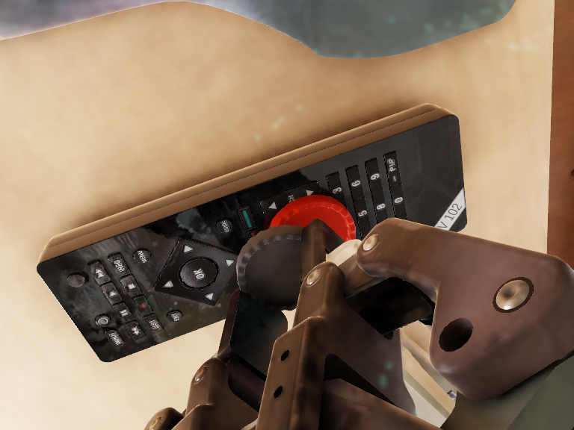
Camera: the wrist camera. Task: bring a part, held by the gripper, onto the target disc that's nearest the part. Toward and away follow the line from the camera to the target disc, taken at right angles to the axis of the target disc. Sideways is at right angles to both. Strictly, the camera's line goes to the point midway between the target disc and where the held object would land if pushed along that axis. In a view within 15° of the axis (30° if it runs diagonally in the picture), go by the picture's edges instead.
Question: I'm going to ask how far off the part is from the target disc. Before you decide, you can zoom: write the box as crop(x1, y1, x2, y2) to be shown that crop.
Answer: crop(140, 120, 380, 360)
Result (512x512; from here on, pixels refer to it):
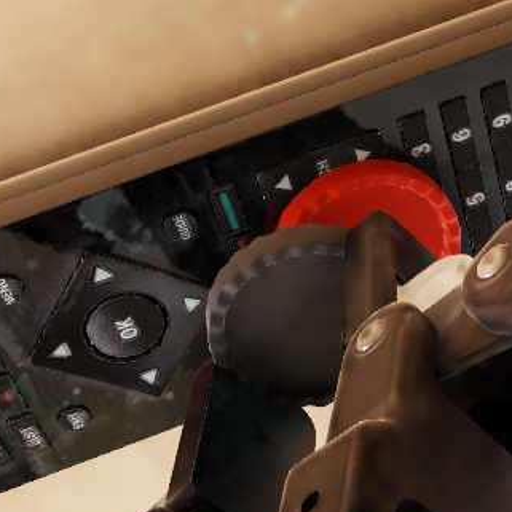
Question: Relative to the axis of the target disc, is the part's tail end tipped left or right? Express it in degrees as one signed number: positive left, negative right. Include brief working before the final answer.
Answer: Leading end at [307, 306]
10 mm back along its center line: [315, 345]
If it were straight, that would be at [322, 344]
The difference has a component of 7.6 px left
At about 6.45 px/mm, that's 7.6 / 6.45 = 1.2 mm
Its tail end leans asin(1.2 / 10) = 7° that way, so its leading end points right
Answer: 7
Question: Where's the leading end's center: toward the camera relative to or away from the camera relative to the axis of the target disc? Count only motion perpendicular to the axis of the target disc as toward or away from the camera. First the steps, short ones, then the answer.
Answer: Leading end at [307, 306], target disc at [371, 257]
Gap along the axis ≈ 11.4 mm
Pushed straight on, it lands at [292, 268]
Its miss has a component of 23.4 px toward the camera
Scale that way ≈ 4.64 px/mm
Offset = 23.4 / 4.64 = 5.0 mm
Answer: toward
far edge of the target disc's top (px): [400, 324]
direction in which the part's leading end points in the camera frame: [-0.12, -0.53, 0.84]
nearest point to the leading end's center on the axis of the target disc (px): [391, 295]
